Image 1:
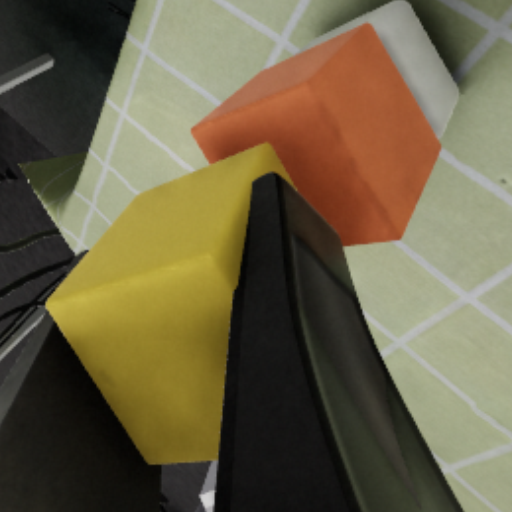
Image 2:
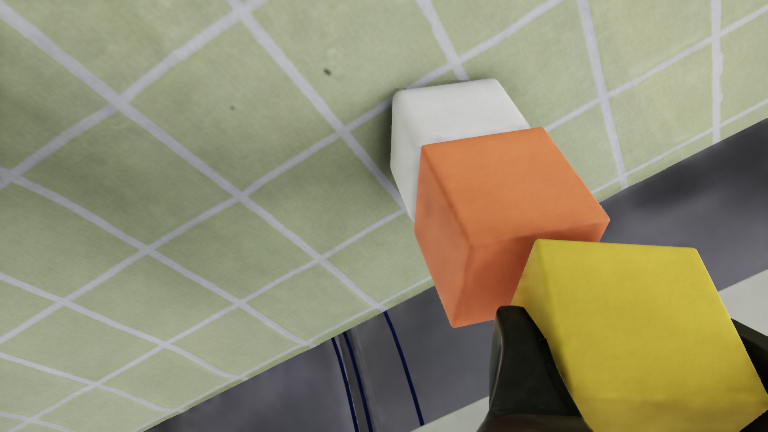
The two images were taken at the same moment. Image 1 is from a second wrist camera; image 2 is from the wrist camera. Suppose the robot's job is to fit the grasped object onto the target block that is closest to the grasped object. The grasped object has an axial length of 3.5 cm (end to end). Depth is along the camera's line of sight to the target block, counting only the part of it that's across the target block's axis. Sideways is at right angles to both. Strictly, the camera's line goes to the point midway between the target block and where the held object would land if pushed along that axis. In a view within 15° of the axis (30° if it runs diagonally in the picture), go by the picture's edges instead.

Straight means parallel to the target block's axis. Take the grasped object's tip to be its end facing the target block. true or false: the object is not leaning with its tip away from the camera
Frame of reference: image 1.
false

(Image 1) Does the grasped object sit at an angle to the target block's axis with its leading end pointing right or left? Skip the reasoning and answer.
left

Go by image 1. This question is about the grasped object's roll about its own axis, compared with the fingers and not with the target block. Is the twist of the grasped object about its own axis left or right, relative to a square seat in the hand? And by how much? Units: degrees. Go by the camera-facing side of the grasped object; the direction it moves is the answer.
right, 3°

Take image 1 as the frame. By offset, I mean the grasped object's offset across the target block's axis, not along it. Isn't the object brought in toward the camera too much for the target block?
No

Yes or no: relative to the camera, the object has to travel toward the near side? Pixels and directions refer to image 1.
Yes
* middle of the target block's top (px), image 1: (282, 180)
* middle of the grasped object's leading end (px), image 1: (238, 235)
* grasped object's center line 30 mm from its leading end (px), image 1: (187, 347)
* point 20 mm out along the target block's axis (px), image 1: (234, 241)
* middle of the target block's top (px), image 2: (526, 279)
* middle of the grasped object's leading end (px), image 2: (589, 288)
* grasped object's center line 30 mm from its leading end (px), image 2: (626, 415)
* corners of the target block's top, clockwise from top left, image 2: (470, 246), (613, 218), (570, 304), (451, 330)
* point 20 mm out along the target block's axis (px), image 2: (564, 350)
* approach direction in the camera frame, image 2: [-0.25, -0.72, 0.65]
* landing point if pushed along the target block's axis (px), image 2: (570, 258)
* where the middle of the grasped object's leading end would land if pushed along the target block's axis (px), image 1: (258, 209)

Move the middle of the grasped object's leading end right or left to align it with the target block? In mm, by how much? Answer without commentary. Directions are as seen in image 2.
left, 11.7 mm

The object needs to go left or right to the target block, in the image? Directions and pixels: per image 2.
Left
